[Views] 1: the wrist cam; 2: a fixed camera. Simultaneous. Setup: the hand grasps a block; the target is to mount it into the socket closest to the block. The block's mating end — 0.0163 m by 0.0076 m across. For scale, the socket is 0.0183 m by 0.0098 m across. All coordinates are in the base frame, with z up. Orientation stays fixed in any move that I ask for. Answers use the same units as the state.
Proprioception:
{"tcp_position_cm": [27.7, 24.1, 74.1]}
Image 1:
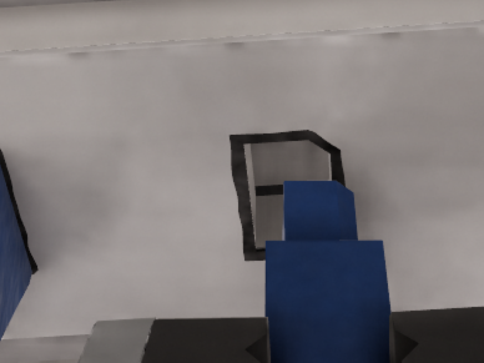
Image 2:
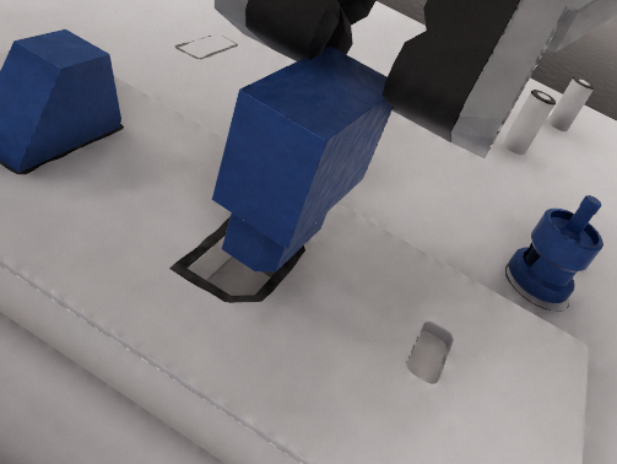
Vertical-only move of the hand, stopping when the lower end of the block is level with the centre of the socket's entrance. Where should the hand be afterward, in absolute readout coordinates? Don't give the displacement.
[27.7, 24.1, 73.6]
